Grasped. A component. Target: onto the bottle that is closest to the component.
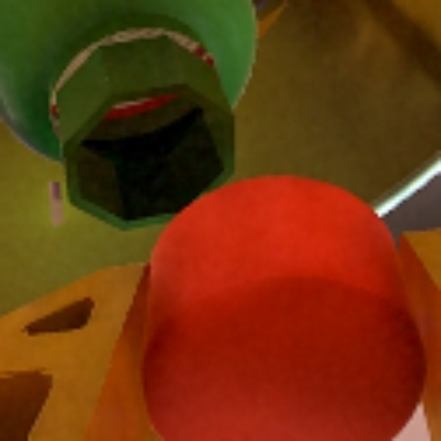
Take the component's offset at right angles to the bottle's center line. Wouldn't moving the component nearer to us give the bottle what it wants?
Yes

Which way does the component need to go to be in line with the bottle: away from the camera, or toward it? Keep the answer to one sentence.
It needs to go toward the camera.

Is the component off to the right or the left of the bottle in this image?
The right

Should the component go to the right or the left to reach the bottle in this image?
The left

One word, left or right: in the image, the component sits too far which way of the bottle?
right

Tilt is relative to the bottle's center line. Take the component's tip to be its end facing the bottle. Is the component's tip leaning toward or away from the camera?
It's leaning away from the camera.

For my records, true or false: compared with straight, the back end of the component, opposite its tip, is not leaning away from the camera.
True

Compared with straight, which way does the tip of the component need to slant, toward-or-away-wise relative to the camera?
Toward the camera

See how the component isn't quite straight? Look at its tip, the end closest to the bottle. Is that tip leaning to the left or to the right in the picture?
Right

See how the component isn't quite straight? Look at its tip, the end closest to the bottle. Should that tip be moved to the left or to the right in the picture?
Left
